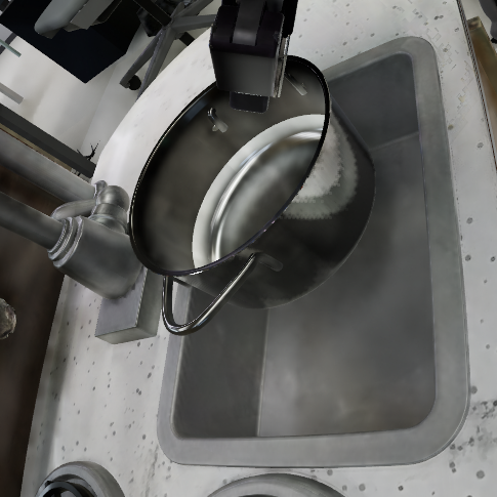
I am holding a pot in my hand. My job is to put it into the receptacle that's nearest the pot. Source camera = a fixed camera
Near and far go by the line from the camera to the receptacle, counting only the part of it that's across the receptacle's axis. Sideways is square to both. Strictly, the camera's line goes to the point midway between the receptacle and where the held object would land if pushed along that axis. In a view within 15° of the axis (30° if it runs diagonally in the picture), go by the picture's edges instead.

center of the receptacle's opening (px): (293, 231)
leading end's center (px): (288, 215)
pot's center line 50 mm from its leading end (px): (231, 167)
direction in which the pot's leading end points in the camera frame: [0.56, 0.39, 0.73]
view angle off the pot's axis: 48°
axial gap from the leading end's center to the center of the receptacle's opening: 4 mm
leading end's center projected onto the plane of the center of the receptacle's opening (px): (292, 218)
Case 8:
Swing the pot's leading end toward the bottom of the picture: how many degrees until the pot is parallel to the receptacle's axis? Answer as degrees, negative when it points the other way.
-1
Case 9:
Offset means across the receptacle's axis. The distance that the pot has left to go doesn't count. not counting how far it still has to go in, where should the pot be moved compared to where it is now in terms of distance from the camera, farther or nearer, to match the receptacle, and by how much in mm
nearer, 7 mm
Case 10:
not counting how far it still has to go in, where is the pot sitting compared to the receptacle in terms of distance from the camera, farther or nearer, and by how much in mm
farther, 7 mm
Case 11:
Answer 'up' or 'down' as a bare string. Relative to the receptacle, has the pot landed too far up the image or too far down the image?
up
